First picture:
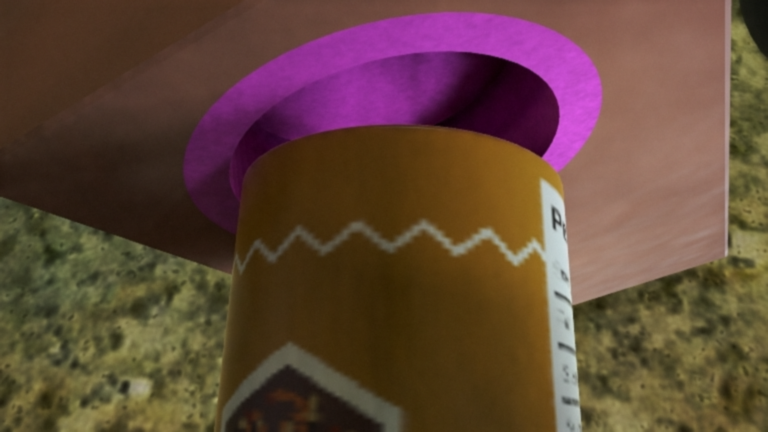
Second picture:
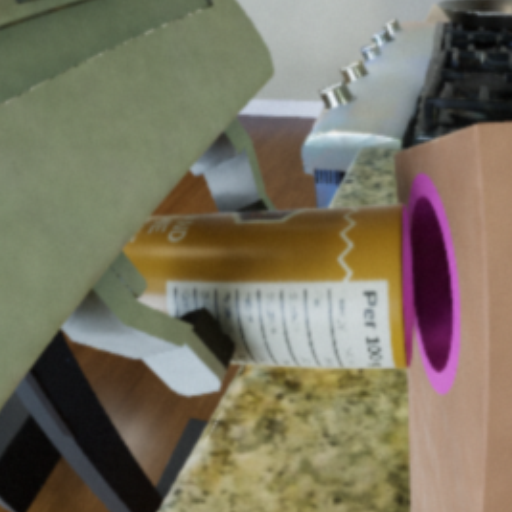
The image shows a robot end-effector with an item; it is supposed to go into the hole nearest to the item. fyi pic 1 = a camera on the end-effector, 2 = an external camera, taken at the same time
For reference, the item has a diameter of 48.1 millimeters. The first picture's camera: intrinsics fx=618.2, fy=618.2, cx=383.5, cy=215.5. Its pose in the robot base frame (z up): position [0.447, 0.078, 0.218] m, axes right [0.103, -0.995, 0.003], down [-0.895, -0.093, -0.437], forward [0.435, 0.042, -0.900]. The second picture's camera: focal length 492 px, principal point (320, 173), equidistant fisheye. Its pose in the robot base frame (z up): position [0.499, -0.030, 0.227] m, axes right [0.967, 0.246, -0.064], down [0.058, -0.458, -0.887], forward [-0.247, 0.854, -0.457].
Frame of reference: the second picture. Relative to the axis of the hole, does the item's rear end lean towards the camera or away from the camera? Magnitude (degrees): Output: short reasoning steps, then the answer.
If it were straight, the item would be seen about 80° from end-on
It's seen about 94° from end-on
Its rear end leans 94 - 80 = 14° away from the camera, so its leading end points towards the camera
So: Away, 14 deg

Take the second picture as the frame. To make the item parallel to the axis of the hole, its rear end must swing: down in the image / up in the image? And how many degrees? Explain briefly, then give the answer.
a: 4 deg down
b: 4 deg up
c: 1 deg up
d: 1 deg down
Leading end at (408, 285)
50 mm back along its center line: (246, 288)
If it were straight, that would be at (236, 299)
The difference has a component of 10.9 px up in the image
At about 3.29 px/mm, that's 10.9 / 3.29 = 3.3 mm
Its rear end leans asin(3.3 / 50) = 4° that way, so its leading end points down in the image
So: a

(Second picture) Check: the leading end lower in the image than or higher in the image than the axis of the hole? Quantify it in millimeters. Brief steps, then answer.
Leading end at (408, 285), hole at (428, 284)
Gap along the axis ≈ 5.7 mm
Pushed straight in, it lands at (427, 283)
Its miss has a component of 0.7 px up in the image
Scale that way ≈ 3.4 px/mm
Offset = 0.7 / 3.4 = 0.2 mm
So: Higher, 0.2 mm
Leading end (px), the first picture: (401, 197)
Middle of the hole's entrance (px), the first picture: (397, 164)
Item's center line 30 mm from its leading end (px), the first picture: (397, 398)
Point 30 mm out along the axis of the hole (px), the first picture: (441, 348)
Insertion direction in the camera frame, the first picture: [-0.19, -0.88, 0.43]
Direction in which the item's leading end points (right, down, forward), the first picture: [0.03, -0.94, 0.34]
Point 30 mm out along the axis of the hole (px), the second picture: (325, 294)
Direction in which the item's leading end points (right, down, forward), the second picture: [0.97, -0.07, -0.23]
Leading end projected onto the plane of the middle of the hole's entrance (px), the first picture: (394, 165)
